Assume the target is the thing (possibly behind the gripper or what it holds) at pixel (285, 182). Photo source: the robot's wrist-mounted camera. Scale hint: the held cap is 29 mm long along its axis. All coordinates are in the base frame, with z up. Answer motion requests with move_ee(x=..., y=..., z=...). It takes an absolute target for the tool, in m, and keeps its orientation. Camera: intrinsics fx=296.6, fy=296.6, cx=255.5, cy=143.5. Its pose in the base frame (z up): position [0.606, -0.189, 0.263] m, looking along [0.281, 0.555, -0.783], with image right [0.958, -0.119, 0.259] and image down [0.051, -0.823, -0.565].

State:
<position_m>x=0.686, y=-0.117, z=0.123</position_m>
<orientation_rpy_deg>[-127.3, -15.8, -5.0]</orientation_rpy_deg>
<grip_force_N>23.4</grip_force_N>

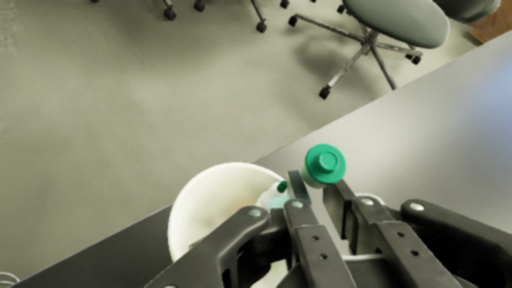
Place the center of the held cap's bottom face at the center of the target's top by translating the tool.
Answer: move_ee(x=0.676, y=-0.113, z=0.104)

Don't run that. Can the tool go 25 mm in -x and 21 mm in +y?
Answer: move_ee(x=0.661, y=-0.096, z=0.123)
